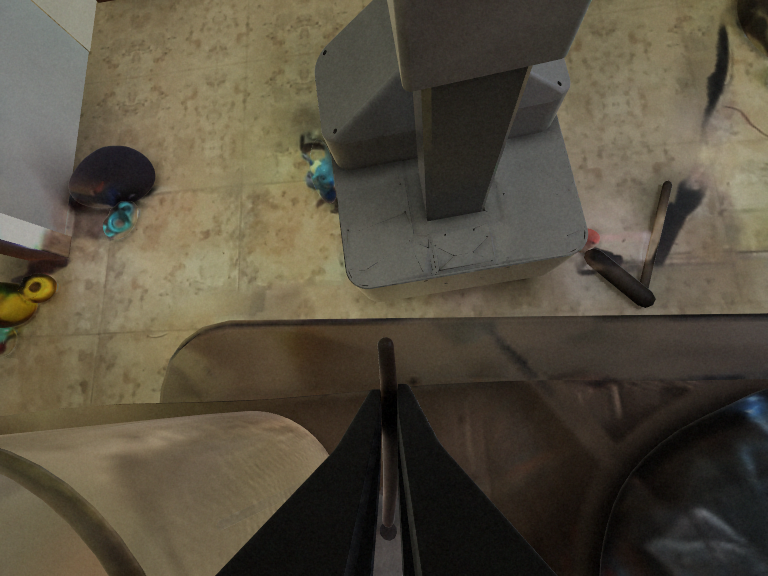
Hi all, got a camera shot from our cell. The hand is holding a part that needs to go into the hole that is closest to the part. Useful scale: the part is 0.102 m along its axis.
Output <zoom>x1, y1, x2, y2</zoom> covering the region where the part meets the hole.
<zoom>340, 470, 440, 570</zoom>
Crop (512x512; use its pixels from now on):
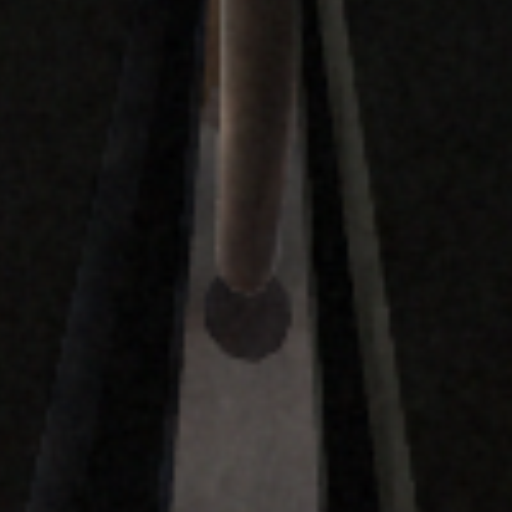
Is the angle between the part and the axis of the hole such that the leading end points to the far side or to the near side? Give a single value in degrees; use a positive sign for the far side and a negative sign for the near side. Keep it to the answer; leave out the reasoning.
-1
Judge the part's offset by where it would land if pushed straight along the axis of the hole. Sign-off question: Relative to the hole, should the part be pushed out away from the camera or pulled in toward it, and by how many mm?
In toward the camera, 1.9 mm
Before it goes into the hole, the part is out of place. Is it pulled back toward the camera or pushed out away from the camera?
Pushed out
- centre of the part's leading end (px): (247, 272)
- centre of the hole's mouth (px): (247, 312)
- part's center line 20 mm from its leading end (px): (245, 147)
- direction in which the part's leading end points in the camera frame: [0.01, 0.83, 0.56]
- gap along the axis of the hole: 2.5 mm
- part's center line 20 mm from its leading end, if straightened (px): (242, 153)
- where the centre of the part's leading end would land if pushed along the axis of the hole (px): (248, 286)
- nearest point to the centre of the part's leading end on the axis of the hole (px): (246, 298)
